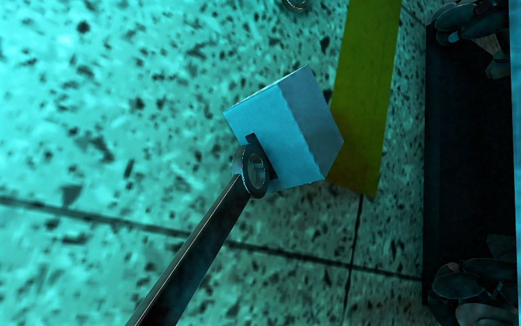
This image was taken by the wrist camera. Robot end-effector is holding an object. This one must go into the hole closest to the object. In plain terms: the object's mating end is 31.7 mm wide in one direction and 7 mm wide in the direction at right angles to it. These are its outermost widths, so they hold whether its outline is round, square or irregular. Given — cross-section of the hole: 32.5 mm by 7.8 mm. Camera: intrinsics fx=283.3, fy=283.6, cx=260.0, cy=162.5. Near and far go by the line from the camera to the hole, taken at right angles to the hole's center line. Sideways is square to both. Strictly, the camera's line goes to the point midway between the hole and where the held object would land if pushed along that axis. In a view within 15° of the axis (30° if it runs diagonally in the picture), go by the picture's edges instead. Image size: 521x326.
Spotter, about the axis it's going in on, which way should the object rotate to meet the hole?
Counterclockwise
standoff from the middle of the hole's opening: 1.0 mm
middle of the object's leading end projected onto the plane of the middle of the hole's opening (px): [261, 156]
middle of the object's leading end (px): [261, 157]
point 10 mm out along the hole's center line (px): [254, 164]
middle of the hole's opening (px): [261, 157]
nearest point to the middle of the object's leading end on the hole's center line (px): [261, 158]

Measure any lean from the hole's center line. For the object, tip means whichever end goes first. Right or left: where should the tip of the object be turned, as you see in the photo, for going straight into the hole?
right

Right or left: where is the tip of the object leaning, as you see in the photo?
left
